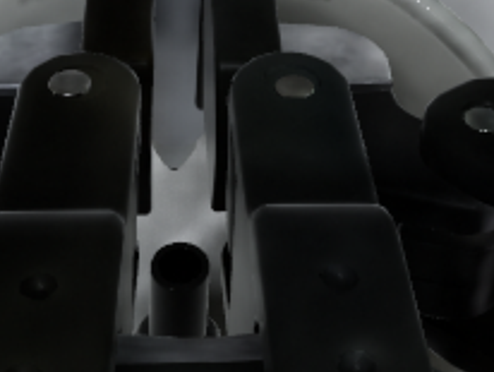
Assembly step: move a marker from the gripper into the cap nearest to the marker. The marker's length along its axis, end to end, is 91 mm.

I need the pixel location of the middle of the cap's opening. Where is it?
[180, 265]

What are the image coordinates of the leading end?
[173, 169]

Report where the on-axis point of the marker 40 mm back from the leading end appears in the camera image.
[179, 24]

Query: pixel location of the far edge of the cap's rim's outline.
[180, 247]

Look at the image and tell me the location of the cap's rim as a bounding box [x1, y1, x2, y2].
[158, 247, 202, 283]

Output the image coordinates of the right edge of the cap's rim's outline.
[202, 265]

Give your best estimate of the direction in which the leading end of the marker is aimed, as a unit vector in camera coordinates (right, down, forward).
[-0.09, 0.64, 0.76]

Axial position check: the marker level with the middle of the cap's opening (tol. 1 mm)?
no

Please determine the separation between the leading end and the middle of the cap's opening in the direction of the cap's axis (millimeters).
31 mm

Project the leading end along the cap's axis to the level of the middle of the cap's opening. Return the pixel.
[169, 290]

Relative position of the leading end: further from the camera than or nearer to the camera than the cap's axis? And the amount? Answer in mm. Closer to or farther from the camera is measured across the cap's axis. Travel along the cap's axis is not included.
nearer, 5 mm

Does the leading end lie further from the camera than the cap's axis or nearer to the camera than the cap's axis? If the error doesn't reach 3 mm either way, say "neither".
nearer

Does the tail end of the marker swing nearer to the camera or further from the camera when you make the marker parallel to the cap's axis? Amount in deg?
further, 11.9°

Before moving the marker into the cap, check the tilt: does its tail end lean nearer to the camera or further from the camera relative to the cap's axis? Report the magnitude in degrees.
nearer, 11.9°
